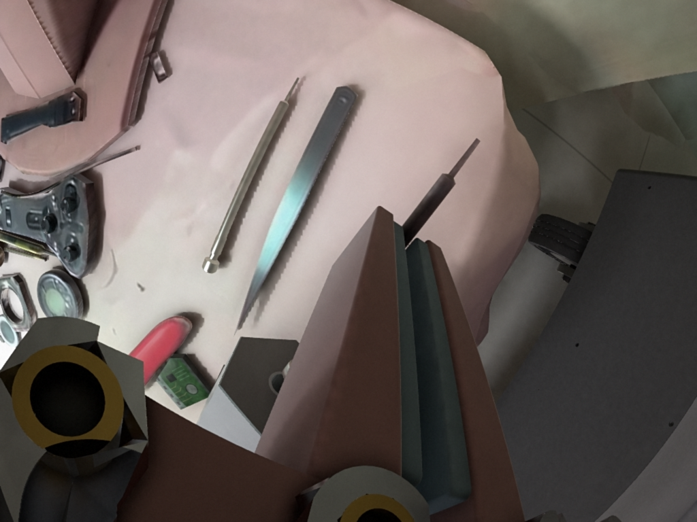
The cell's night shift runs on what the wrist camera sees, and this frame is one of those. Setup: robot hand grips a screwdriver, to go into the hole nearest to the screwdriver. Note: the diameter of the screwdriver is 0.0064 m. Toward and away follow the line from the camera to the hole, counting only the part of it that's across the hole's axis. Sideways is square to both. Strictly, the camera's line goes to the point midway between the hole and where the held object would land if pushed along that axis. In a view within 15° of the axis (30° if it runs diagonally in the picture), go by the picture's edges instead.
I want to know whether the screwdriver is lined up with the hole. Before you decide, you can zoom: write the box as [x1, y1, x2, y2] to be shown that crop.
[230, 320, 330, 420]
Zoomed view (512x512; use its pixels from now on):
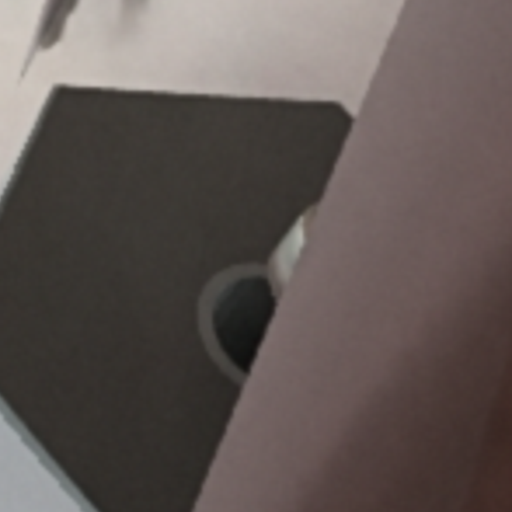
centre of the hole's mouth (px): [272, 331]
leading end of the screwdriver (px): [308, 295]
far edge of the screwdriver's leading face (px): [330, 269]
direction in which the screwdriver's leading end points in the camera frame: [-0.57, 0.76, 0.32]
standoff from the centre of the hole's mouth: 4.7 mm
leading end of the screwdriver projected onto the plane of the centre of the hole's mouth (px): [277, 332]

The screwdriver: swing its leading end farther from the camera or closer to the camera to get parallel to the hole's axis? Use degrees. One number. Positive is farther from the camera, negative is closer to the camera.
10

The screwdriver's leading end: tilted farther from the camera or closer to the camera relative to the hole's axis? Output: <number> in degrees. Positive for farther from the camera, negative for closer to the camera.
-10
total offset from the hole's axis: 0.3 mm
